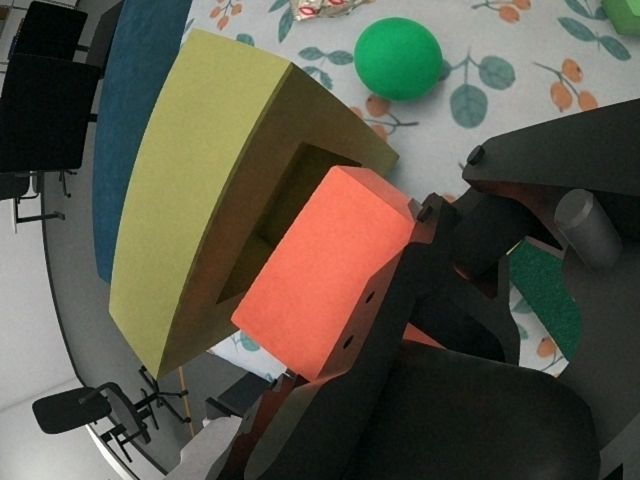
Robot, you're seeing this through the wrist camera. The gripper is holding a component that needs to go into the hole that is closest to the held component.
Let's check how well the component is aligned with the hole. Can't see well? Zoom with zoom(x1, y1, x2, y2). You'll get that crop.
zoom(140, 30, 430, 320)
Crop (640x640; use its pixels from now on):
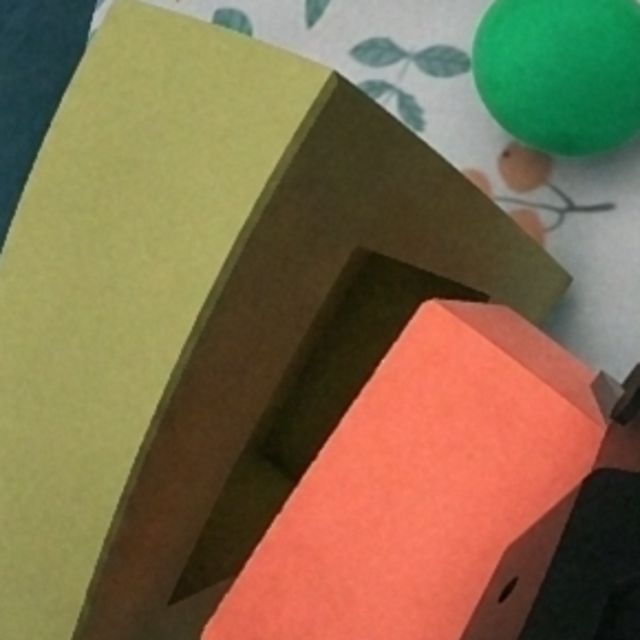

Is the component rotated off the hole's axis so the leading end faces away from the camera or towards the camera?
Towards

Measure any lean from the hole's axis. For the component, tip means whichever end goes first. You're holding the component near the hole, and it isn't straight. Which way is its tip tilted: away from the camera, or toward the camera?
toward

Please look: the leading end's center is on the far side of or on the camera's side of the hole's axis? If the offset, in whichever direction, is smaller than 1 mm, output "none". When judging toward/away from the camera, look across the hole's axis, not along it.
Camera's side

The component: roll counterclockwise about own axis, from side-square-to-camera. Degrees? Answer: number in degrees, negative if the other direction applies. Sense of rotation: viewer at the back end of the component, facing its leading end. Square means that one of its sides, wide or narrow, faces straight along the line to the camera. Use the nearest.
23
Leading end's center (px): (368, 448)
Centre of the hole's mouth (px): (346, 431)
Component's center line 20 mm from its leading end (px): (448, 513)
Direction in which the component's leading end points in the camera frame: [-0.77, -0.63, 0.10]
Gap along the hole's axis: 6.5 mm
